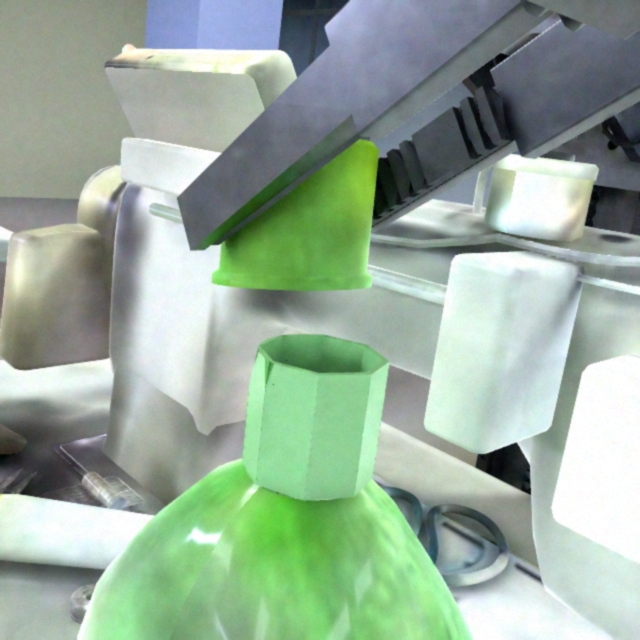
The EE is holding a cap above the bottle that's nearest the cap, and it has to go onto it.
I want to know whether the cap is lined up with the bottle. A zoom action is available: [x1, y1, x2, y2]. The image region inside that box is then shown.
[130, 100, 480, 450]
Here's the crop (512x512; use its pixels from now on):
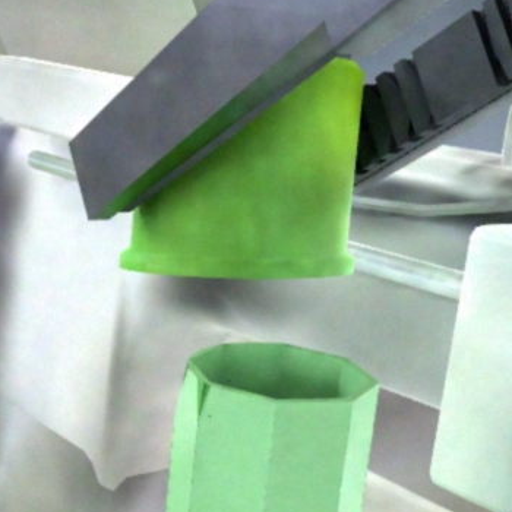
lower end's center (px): (236, 273)
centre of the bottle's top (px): (280, 369)
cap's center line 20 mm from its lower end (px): (238, 146)
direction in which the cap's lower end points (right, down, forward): [-0.02, 0.99, 0.15]
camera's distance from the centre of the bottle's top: 16.2 cm
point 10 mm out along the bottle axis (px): (288, 306)
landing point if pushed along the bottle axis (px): (228, 347)
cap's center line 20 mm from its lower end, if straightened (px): (251, 147)
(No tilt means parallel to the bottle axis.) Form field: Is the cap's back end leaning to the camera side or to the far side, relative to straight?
The back end leans 6° to the far side.
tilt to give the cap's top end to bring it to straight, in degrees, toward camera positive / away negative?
+6°
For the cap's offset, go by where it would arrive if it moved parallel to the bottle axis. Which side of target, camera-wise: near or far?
Far.
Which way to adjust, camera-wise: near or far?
Near.
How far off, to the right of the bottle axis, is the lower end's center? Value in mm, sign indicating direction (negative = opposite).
-8.6
